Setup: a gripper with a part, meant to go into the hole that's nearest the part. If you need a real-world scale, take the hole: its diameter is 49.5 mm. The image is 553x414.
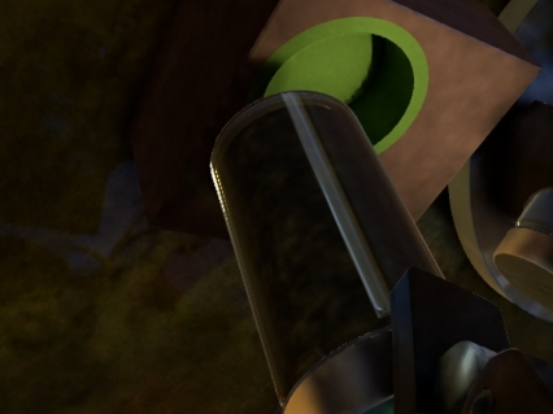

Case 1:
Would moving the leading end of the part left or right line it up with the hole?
right
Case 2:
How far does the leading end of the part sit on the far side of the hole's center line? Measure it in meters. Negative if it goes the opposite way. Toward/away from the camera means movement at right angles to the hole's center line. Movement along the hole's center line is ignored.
-0.0093
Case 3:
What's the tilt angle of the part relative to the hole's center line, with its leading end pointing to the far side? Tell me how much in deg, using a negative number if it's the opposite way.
+0.9
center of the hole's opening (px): (339, 102)
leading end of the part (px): (285, 148)
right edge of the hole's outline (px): (412, 67)
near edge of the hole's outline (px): (313, 42)
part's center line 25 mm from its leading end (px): (311, 209)
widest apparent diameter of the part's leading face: 150 px
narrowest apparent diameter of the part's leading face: 110 px
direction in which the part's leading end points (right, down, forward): [-0.32, -0.67, 0.67]
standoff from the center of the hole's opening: 0.0177 m
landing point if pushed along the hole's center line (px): (269, 110)
